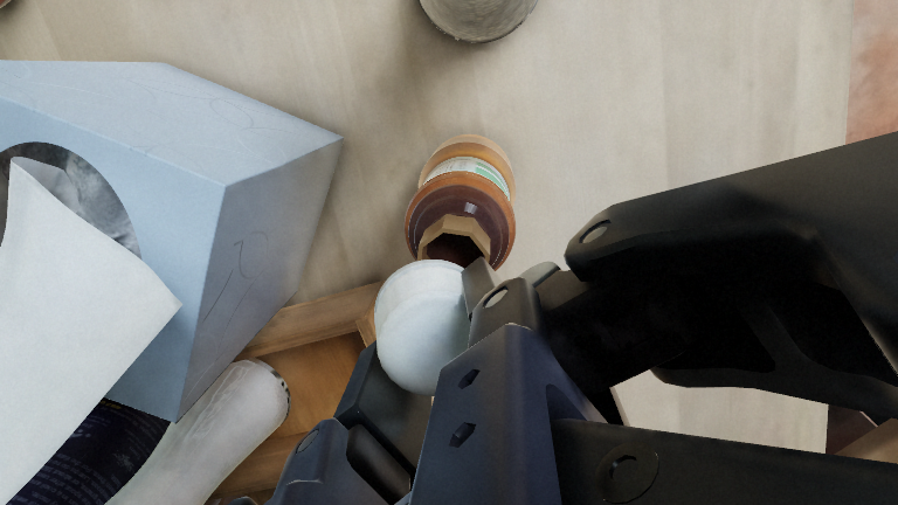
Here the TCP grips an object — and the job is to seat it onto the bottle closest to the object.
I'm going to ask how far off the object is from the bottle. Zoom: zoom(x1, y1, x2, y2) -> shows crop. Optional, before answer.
zoom(320, 220, 530, 430)
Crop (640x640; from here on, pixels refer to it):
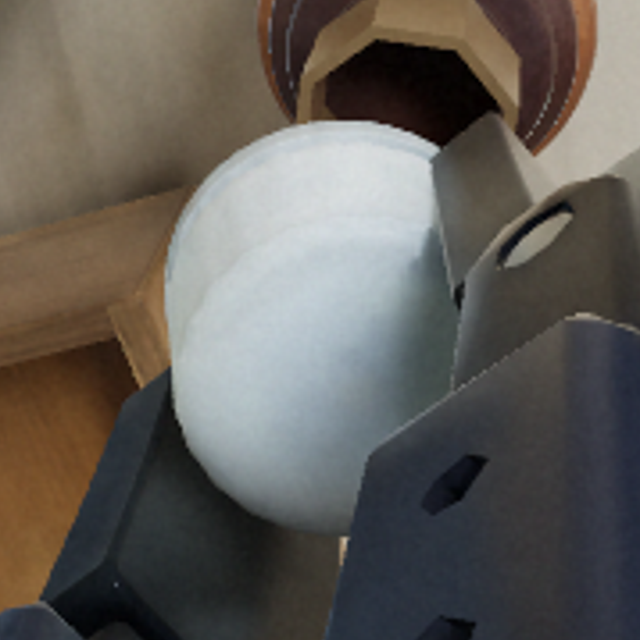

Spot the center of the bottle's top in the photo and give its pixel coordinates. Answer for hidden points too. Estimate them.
(403, 134)

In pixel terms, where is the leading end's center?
(337, 279)

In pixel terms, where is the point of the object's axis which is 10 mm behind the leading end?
(347, 333)

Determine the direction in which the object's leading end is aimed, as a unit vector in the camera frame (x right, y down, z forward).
[-0.11, -0.32, 0.94]

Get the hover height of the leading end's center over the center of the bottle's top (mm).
29

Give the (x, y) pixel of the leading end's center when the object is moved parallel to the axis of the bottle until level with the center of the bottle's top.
(370, 155)

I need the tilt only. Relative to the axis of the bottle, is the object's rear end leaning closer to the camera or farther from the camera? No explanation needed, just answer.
Closer

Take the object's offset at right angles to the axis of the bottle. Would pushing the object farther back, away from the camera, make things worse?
Yes

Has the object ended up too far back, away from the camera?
Yes

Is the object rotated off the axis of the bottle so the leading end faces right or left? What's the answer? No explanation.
Left
